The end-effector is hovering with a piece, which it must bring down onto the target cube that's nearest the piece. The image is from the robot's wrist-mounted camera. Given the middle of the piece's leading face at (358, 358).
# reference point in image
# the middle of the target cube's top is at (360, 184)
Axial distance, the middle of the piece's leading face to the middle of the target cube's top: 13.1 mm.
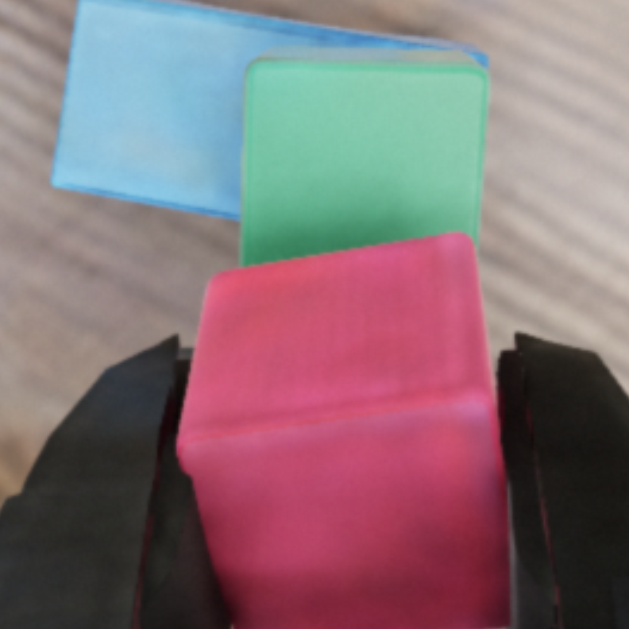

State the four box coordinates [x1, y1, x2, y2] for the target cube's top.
[236, 56, 493, 309]
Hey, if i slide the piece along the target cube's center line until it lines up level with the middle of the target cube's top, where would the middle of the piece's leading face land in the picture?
(360, 329)
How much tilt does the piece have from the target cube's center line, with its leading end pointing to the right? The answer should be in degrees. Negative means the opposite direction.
-1.4
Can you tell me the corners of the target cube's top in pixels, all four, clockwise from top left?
(241, 56), (493, 63), (477, 309), (236, 298)
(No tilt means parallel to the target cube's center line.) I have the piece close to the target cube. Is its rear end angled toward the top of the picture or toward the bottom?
Bottom
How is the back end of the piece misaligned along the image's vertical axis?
Tilted down
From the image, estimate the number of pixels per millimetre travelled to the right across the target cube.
8.3
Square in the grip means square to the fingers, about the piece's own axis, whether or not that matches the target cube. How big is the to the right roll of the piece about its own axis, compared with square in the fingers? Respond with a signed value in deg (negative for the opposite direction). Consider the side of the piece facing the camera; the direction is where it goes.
-6.1
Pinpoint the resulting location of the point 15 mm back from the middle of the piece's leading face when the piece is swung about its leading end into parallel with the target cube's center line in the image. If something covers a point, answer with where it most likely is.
(355, 399)
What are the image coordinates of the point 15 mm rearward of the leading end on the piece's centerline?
(358, 442)
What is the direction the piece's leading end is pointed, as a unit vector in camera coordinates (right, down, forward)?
[0.07, -0.56, 0.83]
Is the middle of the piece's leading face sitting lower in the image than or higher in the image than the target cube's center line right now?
Lower
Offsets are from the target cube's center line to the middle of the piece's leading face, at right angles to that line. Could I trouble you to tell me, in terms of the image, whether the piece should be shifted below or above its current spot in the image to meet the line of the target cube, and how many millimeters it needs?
Above, 18.1 mm
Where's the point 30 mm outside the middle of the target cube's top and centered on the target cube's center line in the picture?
(354, 230)
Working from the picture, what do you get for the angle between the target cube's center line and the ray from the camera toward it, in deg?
8.6
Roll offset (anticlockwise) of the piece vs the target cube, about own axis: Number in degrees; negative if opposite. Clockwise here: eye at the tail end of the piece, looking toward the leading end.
+12.0
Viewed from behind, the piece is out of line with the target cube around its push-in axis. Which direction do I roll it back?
Clockwise
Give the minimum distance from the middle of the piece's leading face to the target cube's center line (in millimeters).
18.1
